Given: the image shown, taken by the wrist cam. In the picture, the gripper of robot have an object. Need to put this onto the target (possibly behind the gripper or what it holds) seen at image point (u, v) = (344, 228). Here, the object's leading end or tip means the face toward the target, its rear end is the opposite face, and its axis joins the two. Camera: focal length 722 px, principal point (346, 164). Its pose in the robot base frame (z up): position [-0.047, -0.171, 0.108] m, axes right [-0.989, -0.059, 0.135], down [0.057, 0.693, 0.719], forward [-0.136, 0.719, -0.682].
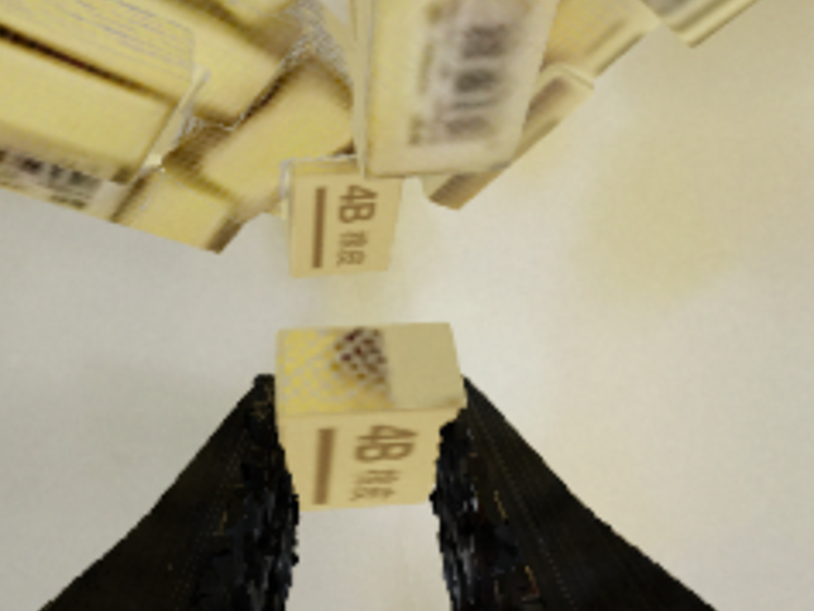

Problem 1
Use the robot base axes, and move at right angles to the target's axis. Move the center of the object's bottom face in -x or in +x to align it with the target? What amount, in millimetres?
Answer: -x, 3 mm
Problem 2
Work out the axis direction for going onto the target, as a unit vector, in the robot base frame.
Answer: [0.00, 0.00, -1.00]
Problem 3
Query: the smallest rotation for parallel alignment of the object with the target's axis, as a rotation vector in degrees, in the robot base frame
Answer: [1, -3, 0]
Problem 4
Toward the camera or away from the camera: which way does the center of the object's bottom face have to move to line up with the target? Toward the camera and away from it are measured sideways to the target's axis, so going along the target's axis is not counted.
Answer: away
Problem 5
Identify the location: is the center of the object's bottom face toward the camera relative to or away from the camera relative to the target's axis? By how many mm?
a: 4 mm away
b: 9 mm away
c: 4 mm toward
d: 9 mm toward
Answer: c
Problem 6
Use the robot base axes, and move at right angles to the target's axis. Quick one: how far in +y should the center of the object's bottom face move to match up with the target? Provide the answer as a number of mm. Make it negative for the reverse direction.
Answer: 4
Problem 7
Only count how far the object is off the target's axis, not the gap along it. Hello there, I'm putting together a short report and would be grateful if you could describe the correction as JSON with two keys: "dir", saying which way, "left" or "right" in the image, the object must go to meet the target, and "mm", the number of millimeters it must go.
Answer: {"dir": "right", "mm": 2}
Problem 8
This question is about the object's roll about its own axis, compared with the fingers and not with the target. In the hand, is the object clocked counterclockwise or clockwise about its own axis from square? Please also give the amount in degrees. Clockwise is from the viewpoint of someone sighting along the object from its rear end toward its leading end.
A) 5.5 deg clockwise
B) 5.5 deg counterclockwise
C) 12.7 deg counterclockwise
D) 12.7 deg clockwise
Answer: A
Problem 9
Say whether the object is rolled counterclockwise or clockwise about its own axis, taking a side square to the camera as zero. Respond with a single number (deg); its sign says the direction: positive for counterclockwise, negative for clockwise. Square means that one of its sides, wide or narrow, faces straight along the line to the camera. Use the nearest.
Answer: -6.3
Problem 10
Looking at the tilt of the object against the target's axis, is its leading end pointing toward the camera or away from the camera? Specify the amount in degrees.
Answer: toward, 0.4 deg
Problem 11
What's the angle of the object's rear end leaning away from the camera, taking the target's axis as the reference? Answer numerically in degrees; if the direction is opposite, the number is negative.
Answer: 0.4
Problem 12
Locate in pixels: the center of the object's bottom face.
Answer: (355, 383)
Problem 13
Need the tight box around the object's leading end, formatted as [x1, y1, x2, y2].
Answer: [274, 317, 452, 437]
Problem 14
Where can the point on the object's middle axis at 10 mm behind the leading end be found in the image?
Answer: (362, 458)
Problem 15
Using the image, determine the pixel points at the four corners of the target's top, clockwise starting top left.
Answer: (289, 174), (408, 167), (390, 273), (289, 281)
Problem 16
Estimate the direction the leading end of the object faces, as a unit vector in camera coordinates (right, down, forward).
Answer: [-0.08, -0.73, 0.68]
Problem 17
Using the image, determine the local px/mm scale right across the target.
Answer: 6.0
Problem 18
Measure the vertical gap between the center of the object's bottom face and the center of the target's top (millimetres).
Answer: 30 mm
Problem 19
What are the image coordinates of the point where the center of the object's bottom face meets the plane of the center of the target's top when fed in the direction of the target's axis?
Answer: (329, 215)
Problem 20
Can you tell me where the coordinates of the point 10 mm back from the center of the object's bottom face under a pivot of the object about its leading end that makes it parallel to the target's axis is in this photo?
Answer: (367, 457)
